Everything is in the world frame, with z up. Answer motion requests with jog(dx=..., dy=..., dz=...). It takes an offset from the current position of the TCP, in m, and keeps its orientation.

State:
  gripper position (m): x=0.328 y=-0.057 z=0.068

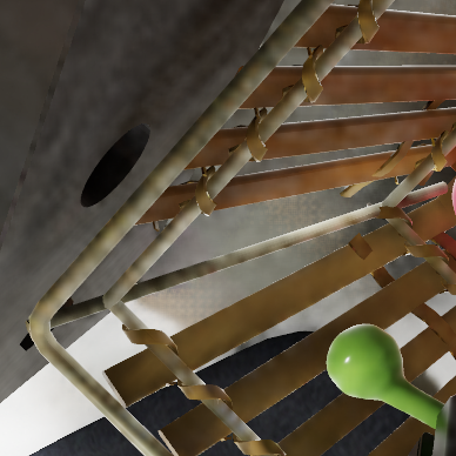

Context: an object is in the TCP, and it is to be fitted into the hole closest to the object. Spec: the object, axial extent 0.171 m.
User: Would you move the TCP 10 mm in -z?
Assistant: jog(dx=0.000, dy=0.000, dz=-0.010)
